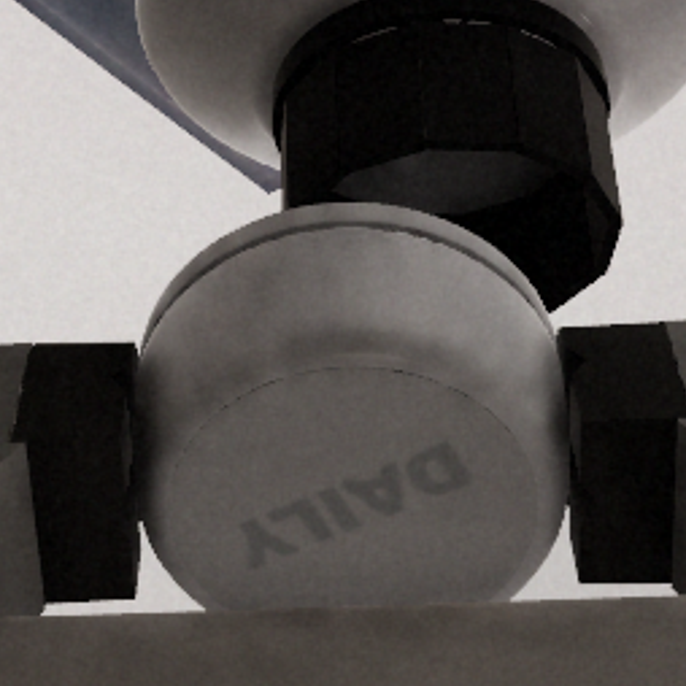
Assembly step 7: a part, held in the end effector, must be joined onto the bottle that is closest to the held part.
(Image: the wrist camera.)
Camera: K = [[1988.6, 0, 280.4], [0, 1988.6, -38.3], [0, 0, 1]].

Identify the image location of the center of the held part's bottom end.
(348,371)

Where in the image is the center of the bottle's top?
(451,243)

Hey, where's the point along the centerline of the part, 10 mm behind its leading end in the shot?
(350,443)

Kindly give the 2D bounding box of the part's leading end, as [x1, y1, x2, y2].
[138, 198, 557, 528]

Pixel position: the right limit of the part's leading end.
(558,360)

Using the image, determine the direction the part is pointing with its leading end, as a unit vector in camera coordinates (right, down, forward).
[0.01, -0.47, 0.88]

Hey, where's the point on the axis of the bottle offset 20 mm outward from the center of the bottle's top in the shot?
(465,421)

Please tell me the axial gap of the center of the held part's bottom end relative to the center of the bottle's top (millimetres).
14

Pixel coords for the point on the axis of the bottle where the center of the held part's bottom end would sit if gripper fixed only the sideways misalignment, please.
(461,369)

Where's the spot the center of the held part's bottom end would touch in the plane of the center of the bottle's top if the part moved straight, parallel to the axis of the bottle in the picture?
(343,246)

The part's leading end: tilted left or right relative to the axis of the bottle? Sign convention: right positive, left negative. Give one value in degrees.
0

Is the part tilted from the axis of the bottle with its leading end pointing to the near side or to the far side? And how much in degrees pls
19° to the far side

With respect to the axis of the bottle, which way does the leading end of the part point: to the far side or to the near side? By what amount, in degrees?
19° to the far side

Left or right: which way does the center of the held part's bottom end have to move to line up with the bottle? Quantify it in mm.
11 mm right

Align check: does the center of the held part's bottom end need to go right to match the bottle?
Yes
